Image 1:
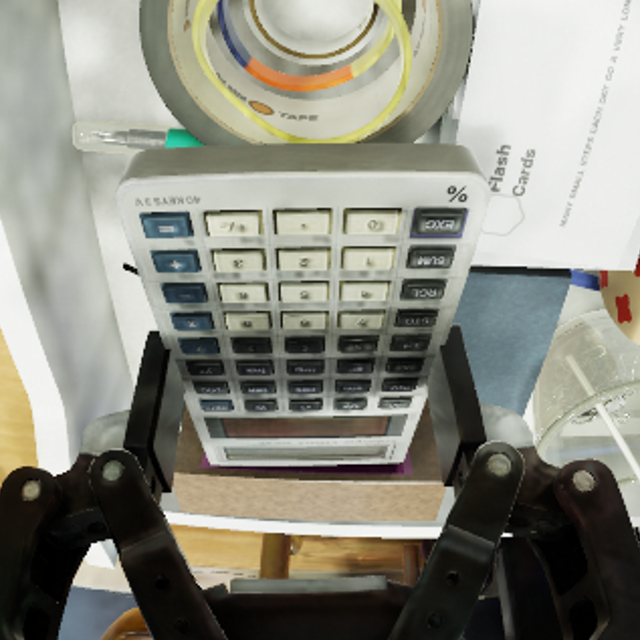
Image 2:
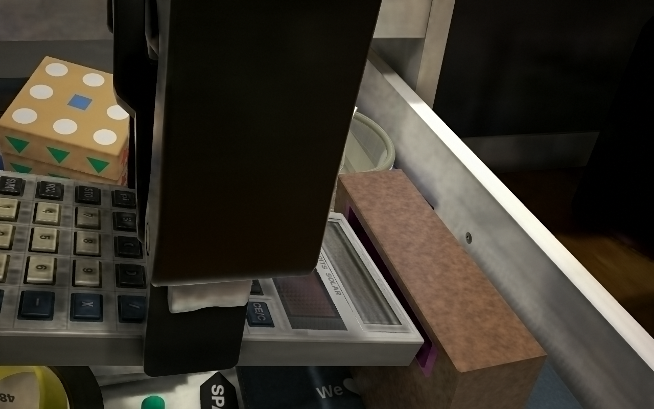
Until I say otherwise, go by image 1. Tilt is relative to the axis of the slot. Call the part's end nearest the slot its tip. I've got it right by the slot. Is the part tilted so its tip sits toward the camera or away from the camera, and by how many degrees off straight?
Tip away from the camera, 15°
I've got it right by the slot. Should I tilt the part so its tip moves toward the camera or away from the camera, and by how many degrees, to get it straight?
Tip toward the camera, 15°
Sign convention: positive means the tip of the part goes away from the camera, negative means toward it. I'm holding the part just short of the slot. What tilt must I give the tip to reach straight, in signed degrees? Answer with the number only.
-15
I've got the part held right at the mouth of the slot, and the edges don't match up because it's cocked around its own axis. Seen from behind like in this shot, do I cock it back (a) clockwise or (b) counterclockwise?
a
